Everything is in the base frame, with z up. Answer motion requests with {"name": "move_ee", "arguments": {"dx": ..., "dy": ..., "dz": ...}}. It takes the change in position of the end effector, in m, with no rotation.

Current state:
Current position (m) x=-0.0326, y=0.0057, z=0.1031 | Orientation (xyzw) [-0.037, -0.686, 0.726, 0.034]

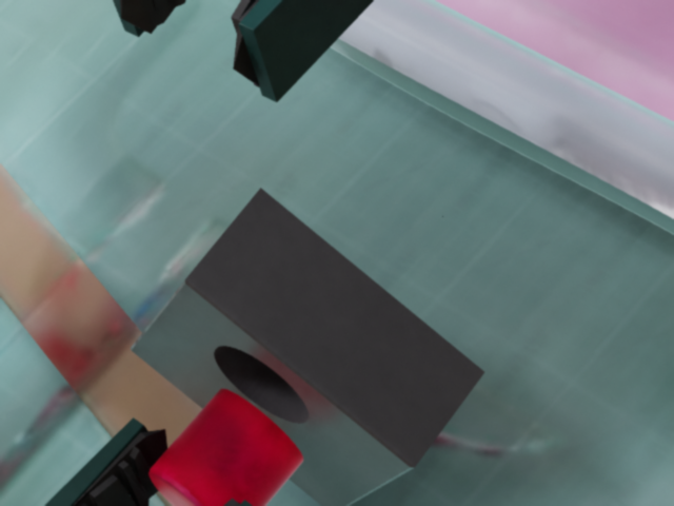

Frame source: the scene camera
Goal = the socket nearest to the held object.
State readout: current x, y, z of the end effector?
x=-0.0326, y=0.0057, z=0.1031
